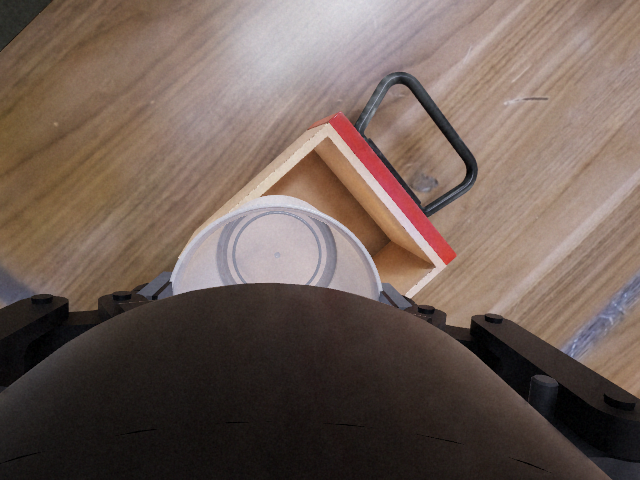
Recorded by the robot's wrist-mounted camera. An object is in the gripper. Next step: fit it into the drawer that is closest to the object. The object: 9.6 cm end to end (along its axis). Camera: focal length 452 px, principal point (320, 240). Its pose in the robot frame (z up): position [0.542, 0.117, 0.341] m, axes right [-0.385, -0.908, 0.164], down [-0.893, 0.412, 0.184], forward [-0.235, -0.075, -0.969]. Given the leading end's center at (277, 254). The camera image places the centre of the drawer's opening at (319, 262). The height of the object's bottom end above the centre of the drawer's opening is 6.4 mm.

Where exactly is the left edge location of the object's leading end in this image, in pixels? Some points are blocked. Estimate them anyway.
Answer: (222, 255)

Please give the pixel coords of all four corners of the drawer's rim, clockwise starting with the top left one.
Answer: (190, 258), (327, 135), (436, 266), (312, 378)

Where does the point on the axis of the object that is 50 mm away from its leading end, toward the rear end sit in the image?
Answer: (277, 277)

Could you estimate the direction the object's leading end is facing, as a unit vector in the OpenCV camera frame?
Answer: [-0.09, -0.17, 0.98]

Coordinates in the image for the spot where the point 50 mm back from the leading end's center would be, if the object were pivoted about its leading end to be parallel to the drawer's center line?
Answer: (285, 278)

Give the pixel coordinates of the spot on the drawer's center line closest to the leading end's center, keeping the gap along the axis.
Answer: (321, 265)

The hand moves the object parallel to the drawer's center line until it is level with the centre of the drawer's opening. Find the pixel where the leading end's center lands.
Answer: (276, 252)

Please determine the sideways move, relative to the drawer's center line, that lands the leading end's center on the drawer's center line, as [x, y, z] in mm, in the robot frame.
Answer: [-16.2, -20.2, 0.0]

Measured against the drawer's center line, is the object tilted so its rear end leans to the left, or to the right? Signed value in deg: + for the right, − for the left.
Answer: -4

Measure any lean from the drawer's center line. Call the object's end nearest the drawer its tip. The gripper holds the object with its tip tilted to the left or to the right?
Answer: The tip is tilted to the right.

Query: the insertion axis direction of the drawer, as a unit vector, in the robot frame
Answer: [0.00, 0.00, -1.00]

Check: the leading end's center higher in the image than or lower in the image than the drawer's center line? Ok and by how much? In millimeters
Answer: Higher, 7.1 mm

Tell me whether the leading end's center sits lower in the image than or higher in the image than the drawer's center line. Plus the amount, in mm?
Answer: Higher, 7.1 mm

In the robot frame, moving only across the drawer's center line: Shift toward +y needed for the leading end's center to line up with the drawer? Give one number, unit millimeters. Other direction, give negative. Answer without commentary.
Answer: -20.2

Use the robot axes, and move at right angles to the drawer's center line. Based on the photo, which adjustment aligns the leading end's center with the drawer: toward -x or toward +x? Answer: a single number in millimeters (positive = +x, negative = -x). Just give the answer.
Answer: -16.2

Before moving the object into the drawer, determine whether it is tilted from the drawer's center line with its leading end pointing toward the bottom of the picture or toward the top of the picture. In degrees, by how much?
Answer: Down, 1°
